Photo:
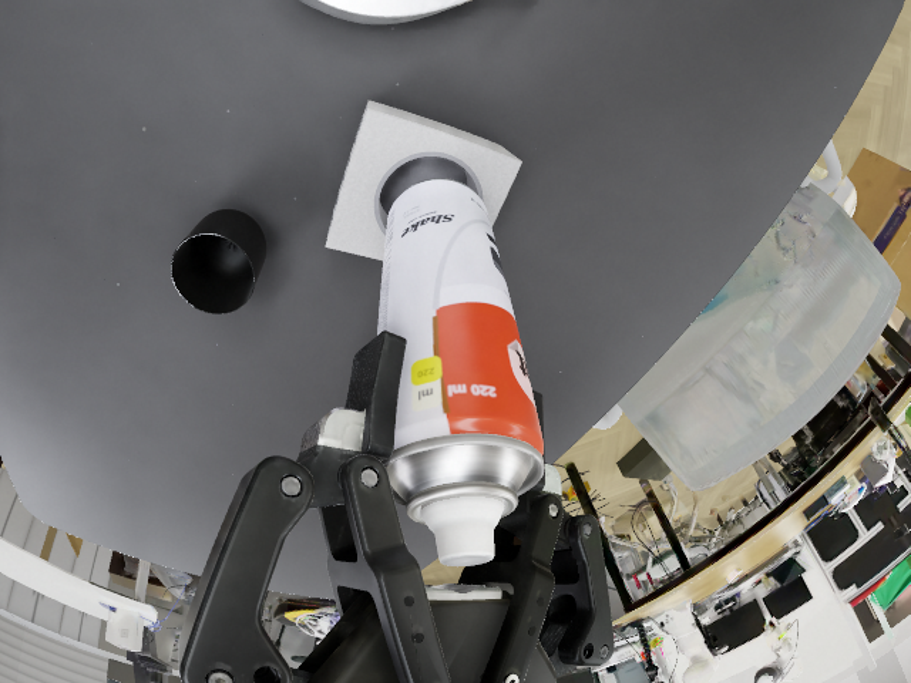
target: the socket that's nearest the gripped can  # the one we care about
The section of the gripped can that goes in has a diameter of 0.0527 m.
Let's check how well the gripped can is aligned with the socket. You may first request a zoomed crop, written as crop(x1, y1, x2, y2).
crop(240, 50, 790, 600)
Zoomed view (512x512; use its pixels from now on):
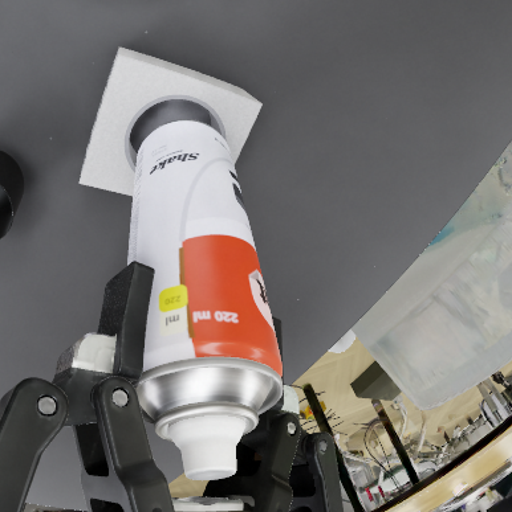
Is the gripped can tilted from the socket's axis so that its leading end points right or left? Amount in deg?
Right, 8 degrees
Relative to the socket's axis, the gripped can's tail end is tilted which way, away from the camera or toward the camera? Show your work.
Leading end at (183, 159)
50 mm back along its center line: (188, 215)
If it were straight, that would be at (199, 200)
The difference has a component of 11.1 px away from the camera
At about 1.86 px/mm, that's 11.1 / 1.86 = 6.0 mm
Its tail end leans asin(6.0 / 50) = 7° that way, so its leading end points toward the camera
Final answer: Away
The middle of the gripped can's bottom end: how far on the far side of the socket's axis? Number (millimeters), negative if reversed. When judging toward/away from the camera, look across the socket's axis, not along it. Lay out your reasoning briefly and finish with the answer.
Leading end at (183, 159), socket at (175, 144)
Gap along the axis ≈ 7.1 mm
Pushed straight in, it lands at (182, 155)
Its miss has a component of 12.5 px away from the camera
Scale that way ≈ 1.59 px/mm
Offset = 12.5 / 1.59 = 7.9 mm
Final answer: +7.9
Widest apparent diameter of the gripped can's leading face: 92 px
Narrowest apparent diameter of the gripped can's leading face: 77 px
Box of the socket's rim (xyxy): [128, 99, 221, 185]
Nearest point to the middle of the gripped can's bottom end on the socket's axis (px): (177, 148)
